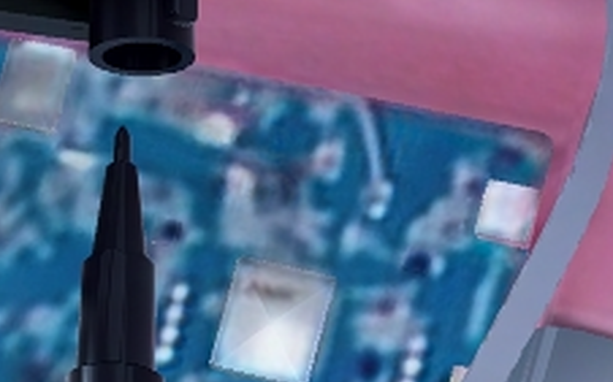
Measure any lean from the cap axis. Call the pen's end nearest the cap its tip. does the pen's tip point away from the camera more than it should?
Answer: yes
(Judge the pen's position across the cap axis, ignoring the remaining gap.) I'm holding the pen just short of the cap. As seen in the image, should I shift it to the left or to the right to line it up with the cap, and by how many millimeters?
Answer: To the right, 2 mm
